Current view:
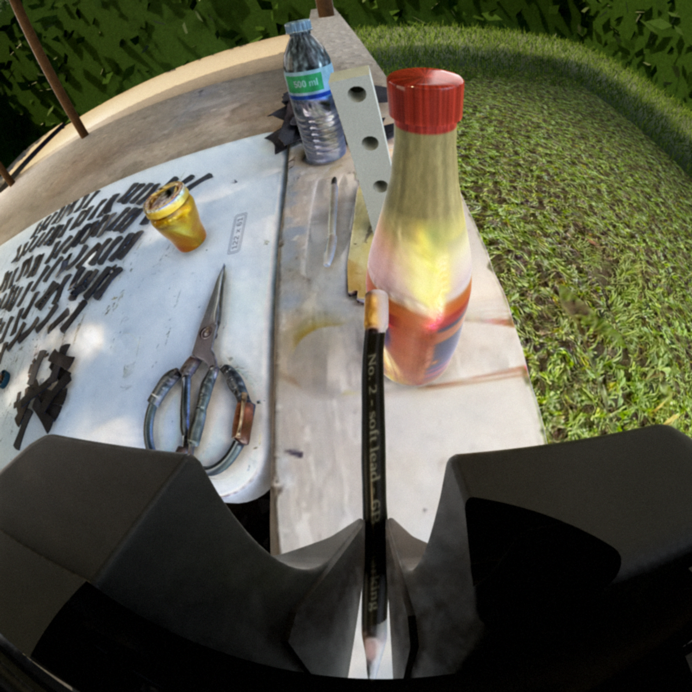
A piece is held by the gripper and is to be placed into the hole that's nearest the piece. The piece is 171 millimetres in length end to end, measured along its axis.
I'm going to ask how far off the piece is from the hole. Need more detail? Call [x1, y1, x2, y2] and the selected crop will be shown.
[90, 60, 480, 450]
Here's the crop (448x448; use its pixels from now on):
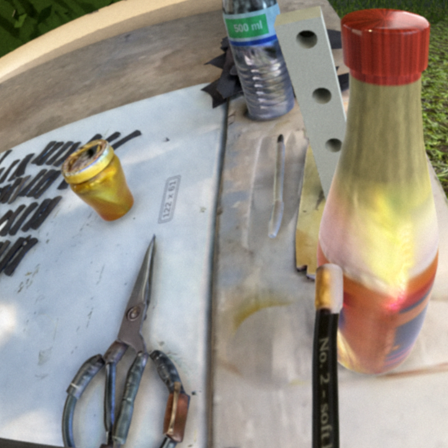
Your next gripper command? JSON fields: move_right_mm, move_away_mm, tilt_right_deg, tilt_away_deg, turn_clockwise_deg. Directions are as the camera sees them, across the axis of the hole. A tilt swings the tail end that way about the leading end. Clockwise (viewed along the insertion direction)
{"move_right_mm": 0.2, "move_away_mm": -0.3, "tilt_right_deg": 0, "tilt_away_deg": 1, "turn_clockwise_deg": 0}
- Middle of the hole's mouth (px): (321, 95)
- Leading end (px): (328, 270)
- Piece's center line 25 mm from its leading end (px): (330, 320)
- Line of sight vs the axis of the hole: 27 deg
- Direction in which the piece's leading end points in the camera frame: [0.03, -0.87, 0.50]
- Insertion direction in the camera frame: [0.03, -0.87, 0.48]
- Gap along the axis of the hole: 159.6 mm
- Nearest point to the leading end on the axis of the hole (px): (329, 270)
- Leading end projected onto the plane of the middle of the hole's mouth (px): (321, 96)
